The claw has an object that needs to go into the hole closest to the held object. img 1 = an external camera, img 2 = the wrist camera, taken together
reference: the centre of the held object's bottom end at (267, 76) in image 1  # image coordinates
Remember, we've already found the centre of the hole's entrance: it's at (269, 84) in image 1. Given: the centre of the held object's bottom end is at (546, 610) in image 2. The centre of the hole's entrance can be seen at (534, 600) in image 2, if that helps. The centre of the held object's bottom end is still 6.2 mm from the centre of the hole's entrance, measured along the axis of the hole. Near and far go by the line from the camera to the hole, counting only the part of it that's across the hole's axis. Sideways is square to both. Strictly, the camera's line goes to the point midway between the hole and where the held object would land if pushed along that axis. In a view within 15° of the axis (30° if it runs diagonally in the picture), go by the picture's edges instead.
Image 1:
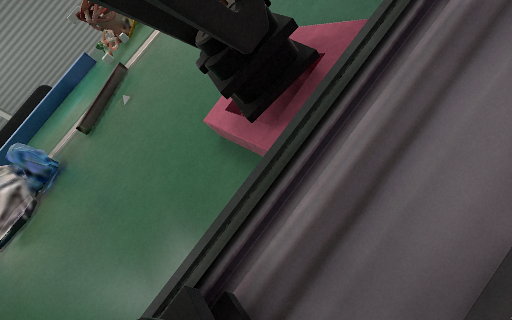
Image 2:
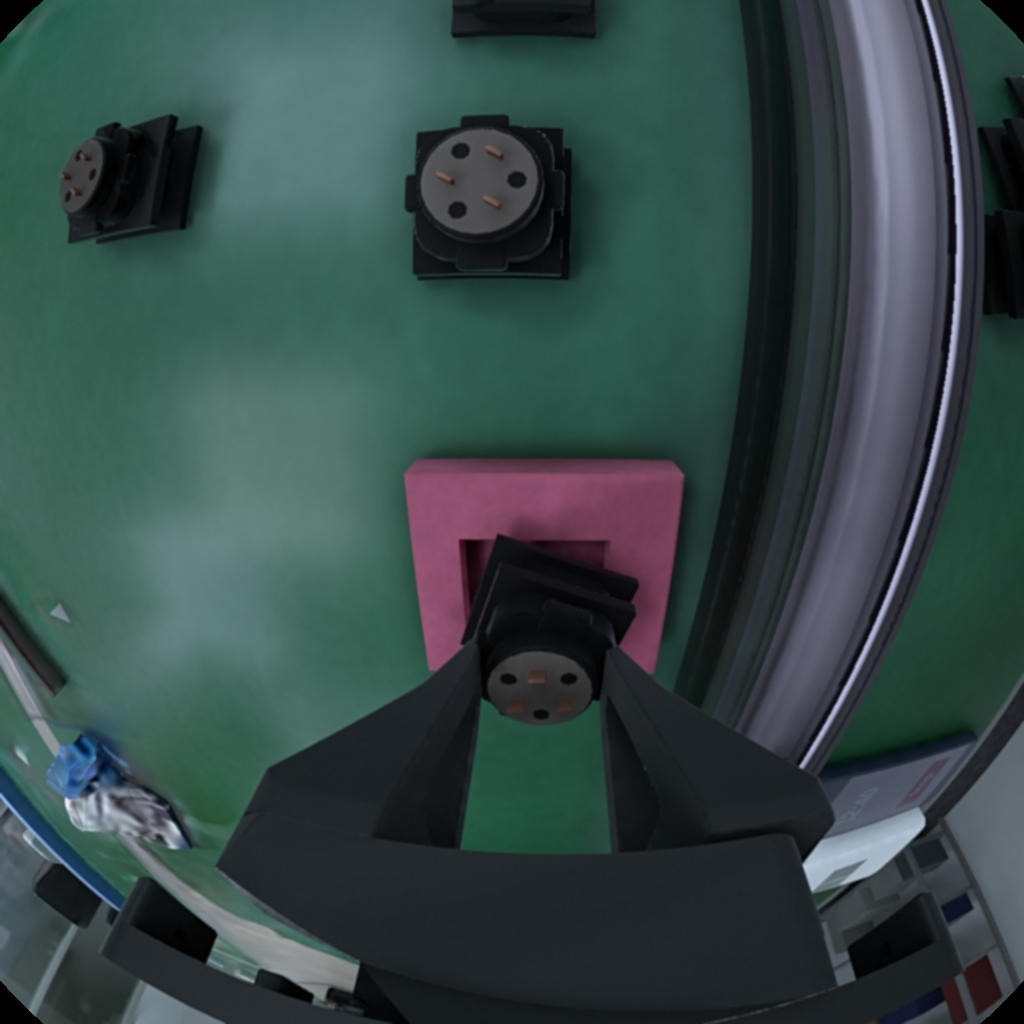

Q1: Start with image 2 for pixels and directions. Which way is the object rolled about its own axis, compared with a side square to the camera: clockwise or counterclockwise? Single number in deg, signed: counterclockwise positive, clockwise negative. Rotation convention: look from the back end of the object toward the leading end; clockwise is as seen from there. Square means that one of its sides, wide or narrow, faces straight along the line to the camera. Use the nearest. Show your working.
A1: Across its leading end, its midline runs from (478, 589) to (611, 630)
Square to the camera, that would run from (475, 605) to (616, 615)
So it's rolled about 16° clockwise
=> -16

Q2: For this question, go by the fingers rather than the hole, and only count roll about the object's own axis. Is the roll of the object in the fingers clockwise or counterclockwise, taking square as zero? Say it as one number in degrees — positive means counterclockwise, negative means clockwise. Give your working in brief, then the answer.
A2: Across its leading end, its midline runs from (478, 589) to (611, 630)
Square in the fingers, that would run from (475, 606) to (617, 613)
So it's rolled about 18° clockwise
=> -18

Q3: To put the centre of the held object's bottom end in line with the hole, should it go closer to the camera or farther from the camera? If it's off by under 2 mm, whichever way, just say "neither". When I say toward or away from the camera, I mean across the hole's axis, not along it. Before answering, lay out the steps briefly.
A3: Image 2: leading end at (546, 610), hole at (534, 600)
Image 1: leading end at (267, 76), hole at (269, 84)
Let g be the gap along the axis, d the offset away from image 2's camera, and s the offset to the right in image 2
s ≈ 3.8 mm
In image 2 it looks 3.2 mm out along the axis: 0.55 g + 0.84 d - 0.02 s = 3.2
In image 1 it looks 3.7 mm out along the axis: 0.87 g - 0.19 d - 0.46 s = 3.7
Solving: g = 6.2 mm, d = -0.2 mm
=> neither

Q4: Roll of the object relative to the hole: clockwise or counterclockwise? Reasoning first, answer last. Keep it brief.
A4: Across its leading end, its midline runs from (478, 589) to (611, 630)
Matched to the hole, that would run from (475, 607) to (617, 612)
So it's rolled about 19° clockwise
=> Clockwise

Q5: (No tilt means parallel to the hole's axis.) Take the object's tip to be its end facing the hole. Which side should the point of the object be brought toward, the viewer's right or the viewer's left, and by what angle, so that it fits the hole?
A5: The viewer's left, 2°

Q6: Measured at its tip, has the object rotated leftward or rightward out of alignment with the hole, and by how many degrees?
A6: Rightward, 2°

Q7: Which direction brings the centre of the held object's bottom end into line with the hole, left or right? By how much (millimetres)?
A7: 3.8 mm left

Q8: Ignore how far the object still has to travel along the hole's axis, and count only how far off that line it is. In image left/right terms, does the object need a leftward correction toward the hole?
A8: Yes
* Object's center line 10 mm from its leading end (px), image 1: (254, 62)
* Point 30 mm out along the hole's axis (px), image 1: (232, 39)
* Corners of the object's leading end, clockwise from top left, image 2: (497, 532), (638, 578), (586, 675), (461, 637)
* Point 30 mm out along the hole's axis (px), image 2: (531, 660)
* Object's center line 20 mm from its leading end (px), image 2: (542, 652)
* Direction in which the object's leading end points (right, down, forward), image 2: [0.10, -0.39, 0.91]
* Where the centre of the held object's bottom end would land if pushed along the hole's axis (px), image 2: (546, 599)
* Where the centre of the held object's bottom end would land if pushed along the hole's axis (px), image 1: (274, 85)
